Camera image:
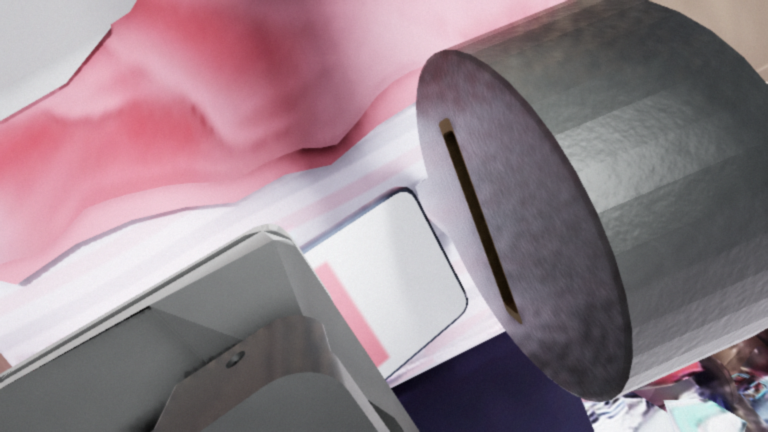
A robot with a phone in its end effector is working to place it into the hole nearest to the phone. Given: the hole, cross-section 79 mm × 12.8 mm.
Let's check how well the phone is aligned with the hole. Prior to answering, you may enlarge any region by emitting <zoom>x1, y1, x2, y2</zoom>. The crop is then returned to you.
<zoom>300, 30, 660, 390</zoom>
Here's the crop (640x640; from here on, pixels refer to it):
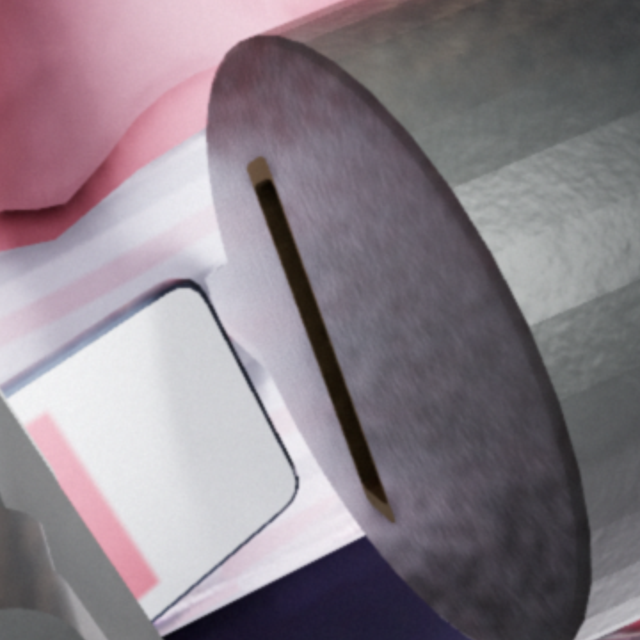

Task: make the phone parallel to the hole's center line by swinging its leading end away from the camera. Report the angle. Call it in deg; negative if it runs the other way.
-12

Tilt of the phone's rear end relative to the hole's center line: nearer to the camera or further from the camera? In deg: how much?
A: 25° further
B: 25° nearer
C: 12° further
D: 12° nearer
D

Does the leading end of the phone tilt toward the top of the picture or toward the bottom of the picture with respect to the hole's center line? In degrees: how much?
up, 13°

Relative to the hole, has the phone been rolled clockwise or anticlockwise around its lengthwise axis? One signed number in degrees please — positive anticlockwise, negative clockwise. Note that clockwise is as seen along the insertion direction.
-7

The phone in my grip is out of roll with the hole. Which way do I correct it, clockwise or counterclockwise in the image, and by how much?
Counterclockwise, by 7°.

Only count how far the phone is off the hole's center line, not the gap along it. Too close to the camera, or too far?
Too far.

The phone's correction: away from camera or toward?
Toward the camera.

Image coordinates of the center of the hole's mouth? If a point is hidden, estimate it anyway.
(321, 346)

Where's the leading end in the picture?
(248, 384)

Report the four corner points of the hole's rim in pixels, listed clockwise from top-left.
(253, 185), (270, 176), (389, 508), (363, 485)

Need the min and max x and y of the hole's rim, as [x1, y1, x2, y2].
[253, 176, 389, 508]

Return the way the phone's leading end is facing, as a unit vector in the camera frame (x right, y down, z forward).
[0.80, -0.54, 0.27]

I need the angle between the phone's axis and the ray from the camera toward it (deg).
69°

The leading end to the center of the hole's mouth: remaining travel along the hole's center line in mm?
14.3 mm

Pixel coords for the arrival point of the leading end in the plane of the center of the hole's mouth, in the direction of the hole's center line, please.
(295, 364)

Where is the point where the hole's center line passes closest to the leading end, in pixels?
(264, 370)
